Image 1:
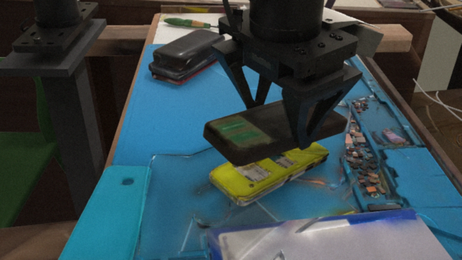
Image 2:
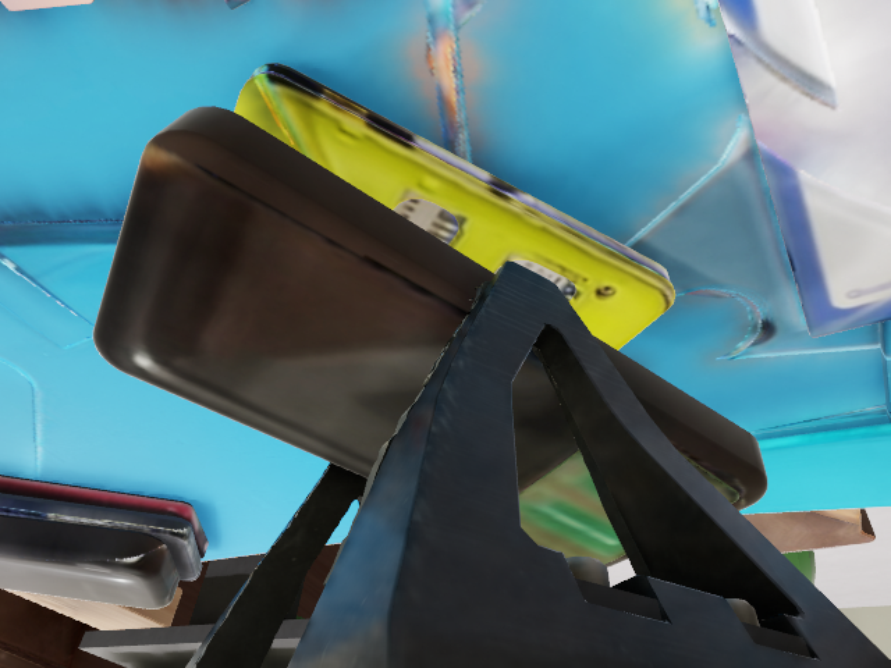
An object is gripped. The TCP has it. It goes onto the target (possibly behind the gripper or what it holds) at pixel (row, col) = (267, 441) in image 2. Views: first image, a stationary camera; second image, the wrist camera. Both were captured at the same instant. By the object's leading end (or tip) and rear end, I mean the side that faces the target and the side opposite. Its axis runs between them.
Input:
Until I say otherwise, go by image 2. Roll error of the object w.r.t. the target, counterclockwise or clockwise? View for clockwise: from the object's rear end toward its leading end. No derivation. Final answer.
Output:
clockwise
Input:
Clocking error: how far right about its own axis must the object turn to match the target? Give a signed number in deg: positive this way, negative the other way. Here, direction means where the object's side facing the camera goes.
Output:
-4
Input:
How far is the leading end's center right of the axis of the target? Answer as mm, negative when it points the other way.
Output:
+2.6
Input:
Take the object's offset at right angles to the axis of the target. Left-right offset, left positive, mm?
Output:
-2.6 mm
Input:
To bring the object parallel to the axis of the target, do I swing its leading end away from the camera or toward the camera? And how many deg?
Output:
toward, 4°
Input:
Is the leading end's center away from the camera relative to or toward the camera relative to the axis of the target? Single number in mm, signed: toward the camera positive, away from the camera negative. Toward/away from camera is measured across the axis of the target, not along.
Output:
+0.7
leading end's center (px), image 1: [274, 131]
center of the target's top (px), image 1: [272, 160]
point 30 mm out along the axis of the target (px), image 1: [274, 136]
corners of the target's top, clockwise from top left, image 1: [208, 170], [294, 129], [331, 151], [244, 200]
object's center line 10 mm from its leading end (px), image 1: [275, 122]
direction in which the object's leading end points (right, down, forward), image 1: [-0.10, 0.85, 0.52]
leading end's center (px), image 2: [439, 379]
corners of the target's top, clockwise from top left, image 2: [247, 68], [689, 293], [565, 395], [193, 242]
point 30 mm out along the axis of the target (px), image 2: [430, 355]
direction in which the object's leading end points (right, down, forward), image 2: [0.15, -0.69, 0.71]
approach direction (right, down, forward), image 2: [0.08, -0.74, 0.66]
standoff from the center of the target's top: 37.1 mm
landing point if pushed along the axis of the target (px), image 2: [451, 267]
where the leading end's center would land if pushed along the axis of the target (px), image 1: [271, 162]
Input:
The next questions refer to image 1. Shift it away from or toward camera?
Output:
Away
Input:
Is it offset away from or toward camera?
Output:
Toward
